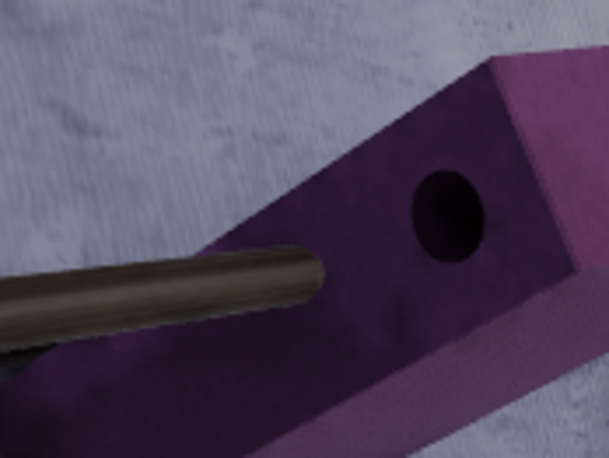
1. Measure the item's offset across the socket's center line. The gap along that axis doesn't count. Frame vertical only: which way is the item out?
Toward the bottom
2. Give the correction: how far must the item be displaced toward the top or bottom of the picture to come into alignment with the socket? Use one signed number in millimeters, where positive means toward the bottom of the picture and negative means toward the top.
-2.4 mm
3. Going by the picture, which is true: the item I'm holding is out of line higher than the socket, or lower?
lower
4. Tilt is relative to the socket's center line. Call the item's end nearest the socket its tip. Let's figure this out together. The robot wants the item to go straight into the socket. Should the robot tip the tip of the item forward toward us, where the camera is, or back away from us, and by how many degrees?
Forward toward us, 4 degrees.
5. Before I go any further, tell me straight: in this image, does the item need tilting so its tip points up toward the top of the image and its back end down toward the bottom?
Yes
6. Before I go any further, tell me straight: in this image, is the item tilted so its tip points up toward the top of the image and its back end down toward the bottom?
No
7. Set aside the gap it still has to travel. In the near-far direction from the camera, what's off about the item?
It's too far from the camera.
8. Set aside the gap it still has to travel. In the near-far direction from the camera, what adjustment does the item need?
Move it nearer the camera.
